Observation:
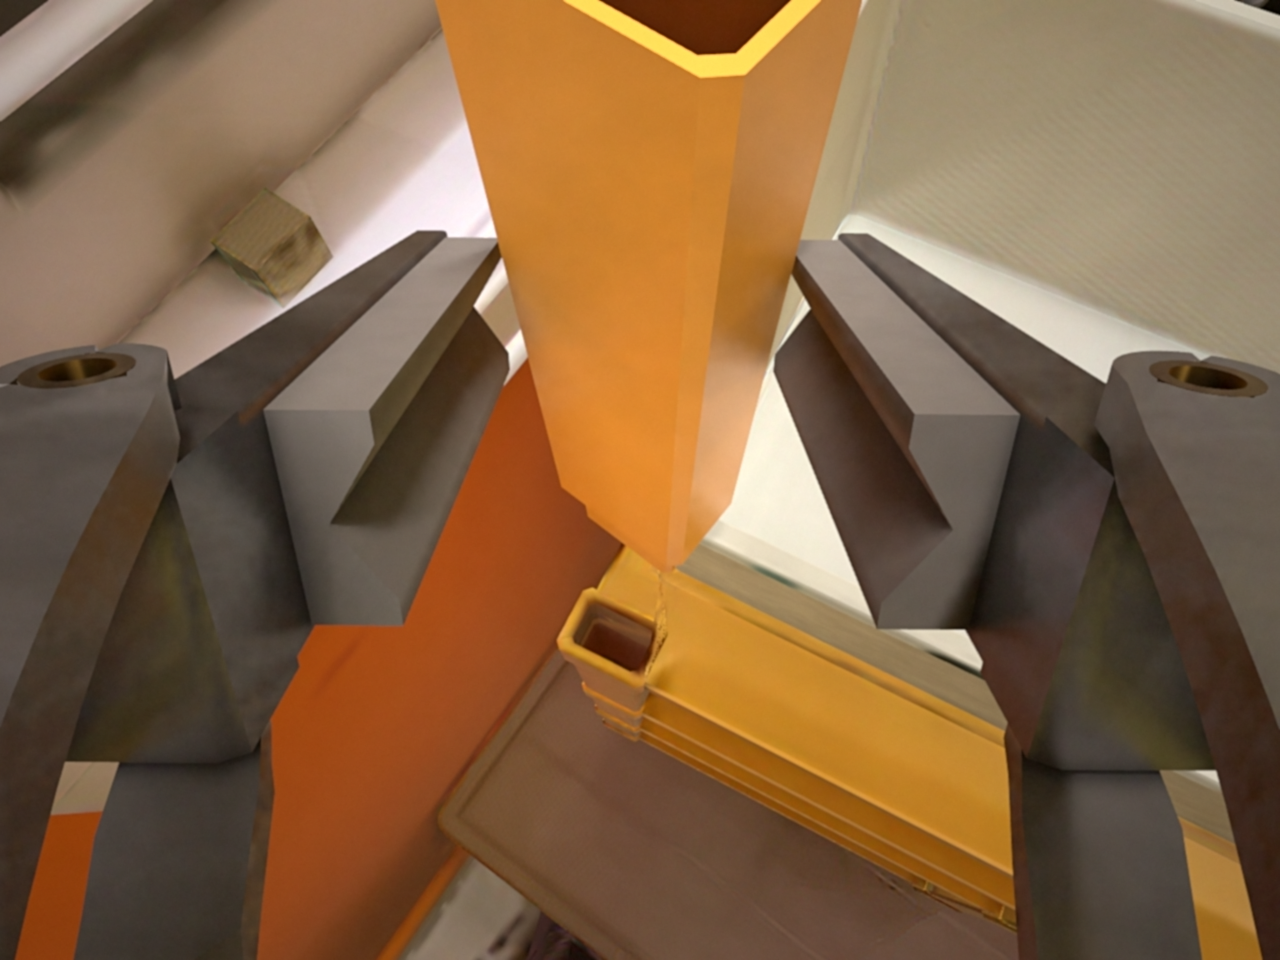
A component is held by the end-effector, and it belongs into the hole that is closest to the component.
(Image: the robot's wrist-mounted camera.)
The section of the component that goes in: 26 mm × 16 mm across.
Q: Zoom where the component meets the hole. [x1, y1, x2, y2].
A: [380, 200, 910, 730]
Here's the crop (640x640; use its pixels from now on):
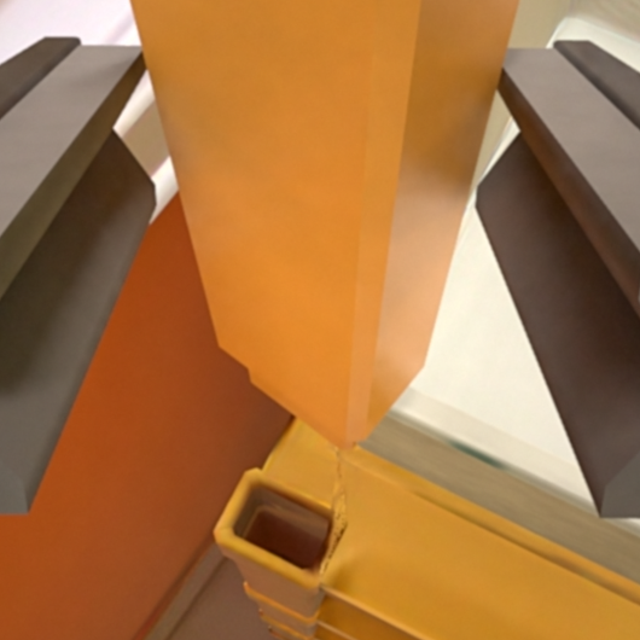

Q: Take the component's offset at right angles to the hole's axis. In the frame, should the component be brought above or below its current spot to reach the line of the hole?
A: Below

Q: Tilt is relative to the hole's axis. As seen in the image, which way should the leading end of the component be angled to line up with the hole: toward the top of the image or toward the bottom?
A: top

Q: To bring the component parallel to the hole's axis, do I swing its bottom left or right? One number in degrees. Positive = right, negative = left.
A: -1

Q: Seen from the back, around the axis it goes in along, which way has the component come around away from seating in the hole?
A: Clockwise
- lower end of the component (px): (320, 385)
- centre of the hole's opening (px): (281, 527)
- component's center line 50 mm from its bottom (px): (319, 272)

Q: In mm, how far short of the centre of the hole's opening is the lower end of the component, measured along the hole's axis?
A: Hard to tell when looking along the axis: about 101 to 132 mm. A side view would settle it.
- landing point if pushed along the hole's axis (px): (313, 496)
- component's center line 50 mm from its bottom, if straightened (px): (325, 287)
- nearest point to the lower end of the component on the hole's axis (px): (268, 431)
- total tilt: 3 degrees
